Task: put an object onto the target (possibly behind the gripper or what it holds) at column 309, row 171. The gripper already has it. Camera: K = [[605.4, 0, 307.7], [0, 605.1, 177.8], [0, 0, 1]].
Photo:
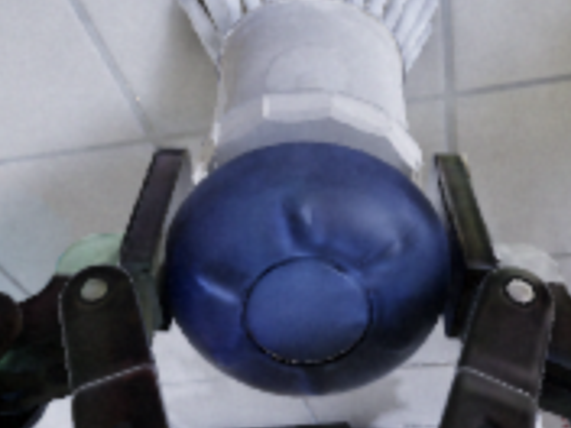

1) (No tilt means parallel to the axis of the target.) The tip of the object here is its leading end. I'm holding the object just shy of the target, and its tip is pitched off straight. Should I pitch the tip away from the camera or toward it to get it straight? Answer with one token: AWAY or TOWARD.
TOWARD
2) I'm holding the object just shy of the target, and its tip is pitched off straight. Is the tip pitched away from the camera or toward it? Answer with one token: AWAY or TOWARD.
AWAY
